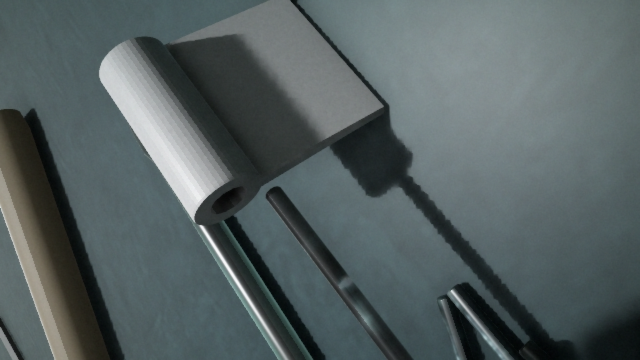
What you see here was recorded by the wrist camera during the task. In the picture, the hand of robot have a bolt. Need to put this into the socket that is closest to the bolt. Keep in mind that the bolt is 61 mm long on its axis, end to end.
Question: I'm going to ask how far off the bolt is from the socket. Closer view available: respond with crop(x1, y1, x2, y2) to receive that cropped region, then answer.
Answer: crop(170, 100, 370, 300)
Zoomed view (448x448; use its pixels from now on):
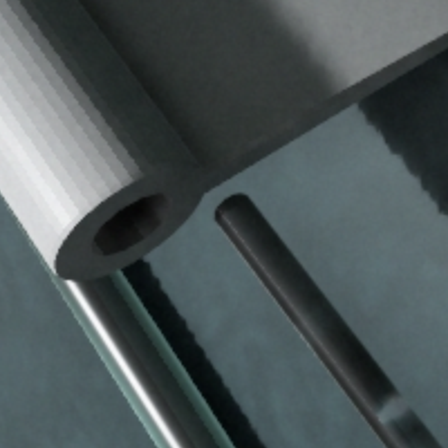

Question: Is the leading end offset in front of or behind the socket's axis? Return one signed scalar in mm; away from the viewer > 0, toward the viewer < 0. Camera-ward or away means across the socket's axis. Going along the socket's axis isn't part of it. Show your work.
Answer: Leading end at (228, 204), socket at (132, 225)
Gap along the axis ≈ 3.3 mm
Pushed straight in, it lands at (210, 180)
Its miss has a component of 9.2 px away from the viewer
Scale that way ≈ 3.76 px/mm
Offset = 9.2 / 3.76 = 2.4 mm
Final answer: +2.4

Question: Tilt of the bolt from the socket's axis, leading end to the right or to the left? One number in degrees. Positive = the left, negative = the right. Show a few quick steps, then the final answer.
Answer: Leading end at (228, 204)
30 mm back along its center line: (405, 436)
If it were straight, that would be at (402, 439)
The difference has a component of 4.6 px to the right
At about 10.49 px/mm, that's 4.6 / 10.49 = 0.4 mm
Its rear end leans asin(0.4 / 30) = 1° that way, so its leading end points to the left
Final answer: +1
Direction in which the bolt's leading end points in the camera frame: [-0.59, -0.73, 0.33]
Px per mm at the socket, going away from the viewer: 3.9
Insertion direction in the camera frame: [-0.58, -0.74, 0.33]
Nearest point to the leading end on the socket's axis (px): (149, 249)
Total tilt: 1°
